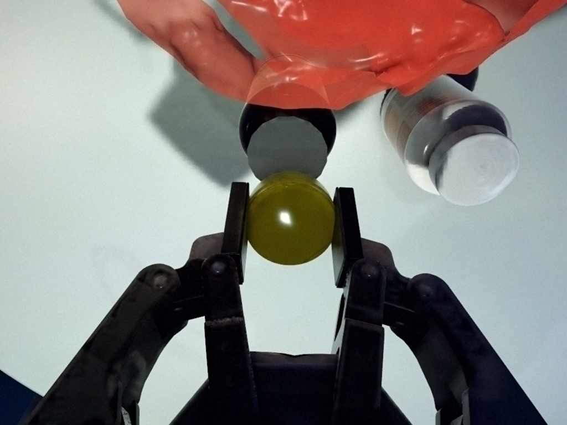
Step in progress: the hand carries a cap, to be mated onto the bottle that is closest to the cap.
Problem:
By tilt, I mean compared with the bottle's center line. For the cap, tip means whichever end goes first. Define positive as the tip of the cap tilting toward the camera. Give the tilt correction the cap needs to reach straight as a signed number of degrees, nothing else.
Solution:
8
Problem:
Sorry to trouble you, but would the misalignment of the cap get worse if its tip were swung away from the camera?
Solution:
Yes
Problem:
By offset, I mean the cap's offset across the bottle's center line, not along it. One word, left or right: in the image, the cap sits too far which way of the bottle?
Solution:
right
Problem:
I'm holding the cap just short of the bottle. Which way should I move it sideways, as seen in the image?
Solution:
Left.
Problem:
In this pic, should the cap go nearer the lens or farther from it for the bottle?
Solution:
Nearer
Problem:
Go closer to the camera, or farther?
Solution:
Closer.
